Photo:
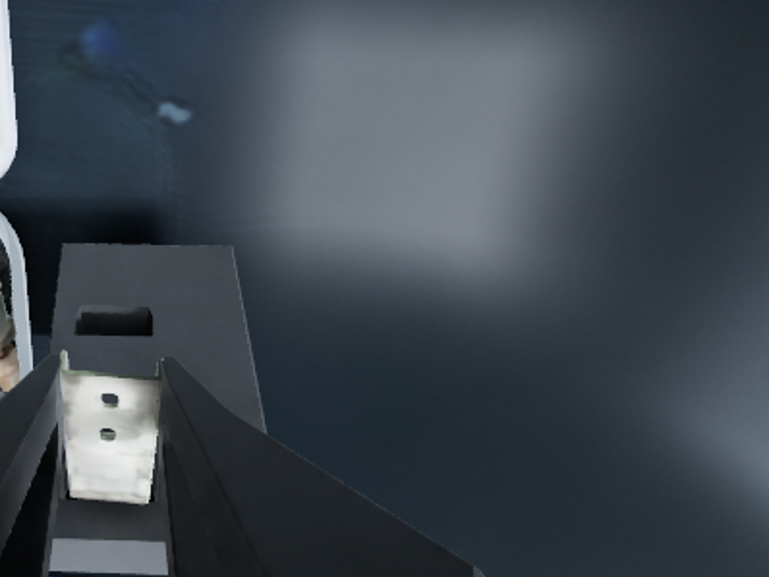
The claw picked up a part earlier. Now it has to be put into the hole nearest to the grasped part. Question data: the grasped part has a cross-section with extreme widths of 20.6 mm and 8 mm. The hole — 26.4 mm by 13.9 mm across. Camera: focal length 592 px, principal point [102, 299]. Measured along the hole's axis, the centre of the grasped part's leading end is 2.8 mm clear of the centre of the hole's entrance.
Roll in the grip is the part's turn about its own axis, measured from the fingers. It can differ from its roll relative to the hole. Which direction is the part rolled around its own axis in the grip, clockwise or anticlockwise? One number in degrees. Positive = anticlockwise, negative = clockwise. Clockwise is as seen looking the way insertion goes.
-4
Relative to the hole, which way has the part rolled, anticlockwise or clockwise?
clockwise
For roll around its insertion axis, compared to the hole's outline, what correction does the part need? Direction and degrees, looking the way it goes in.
Counterclockwise 4°
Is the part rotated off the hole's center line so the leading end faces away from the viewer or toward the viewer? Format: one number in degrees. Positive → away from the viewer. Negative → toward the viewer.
1
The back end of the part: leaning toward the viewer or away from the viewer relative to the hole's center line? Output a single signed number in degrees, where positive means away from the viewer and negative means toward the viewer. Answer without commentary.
-1
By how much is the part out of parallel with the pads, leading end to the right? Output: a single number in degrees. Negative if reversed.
0
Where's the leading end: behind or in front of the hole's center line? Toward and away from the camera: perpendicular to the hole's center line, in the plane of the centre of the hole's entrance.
in front
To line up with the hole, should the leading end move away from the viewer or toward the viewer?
away
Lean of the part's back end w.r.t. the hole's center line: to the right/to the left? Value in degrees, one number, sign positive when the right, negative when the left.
0
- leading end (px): [110, 487]
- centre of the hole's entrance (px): [109, 476]
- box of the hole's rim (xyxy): [60, 452, 158, 501]
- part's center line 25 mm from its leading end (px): [110, 438]
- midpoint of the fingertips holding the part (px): [111, 380]
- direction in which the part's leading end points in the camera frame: [0.00, 0.68, 0.73]
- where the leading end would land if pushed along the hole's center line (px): [110, 492]
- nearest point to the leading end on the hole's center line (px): [109, 471]
